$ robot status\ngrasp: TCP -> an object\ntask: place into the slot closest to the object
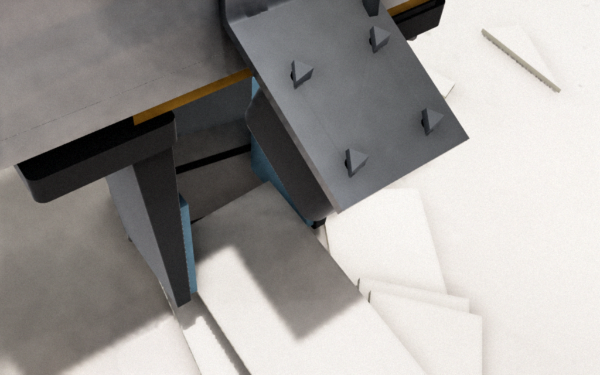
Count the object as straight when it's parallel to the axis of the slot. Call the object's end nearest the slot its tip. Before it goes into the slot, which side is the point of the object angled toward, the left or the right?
It's angled toward the left.
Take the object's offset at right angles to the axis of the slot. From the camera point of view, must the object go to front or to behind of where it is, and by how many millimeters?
To front, 3.3 mm
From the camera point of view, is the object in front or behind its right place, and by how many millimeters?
Behind, 3.3 mm
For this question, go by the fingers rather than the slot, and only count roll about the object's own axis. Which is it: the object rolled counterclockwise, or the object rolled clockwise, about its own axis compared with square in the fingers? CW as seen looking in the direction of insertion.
Counterclockwise
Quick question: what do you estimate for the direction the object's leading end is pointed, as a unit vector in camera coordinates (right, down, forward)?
[-0.57, -0.69, 0.44]
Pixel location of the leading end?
(218, 211)
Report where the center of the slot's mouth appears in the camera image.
(208, 160)
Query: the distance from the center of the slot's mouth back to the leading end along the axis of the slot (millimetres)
15.5 mm
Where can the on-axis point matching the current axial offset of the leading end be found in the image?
(228, 199)
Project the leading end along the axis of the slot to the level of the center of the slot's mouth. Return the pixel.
(199, 171)
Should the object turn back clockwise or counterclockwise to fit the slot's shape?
clockwise
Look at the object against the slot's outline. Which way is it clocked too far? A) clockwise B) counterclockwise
B
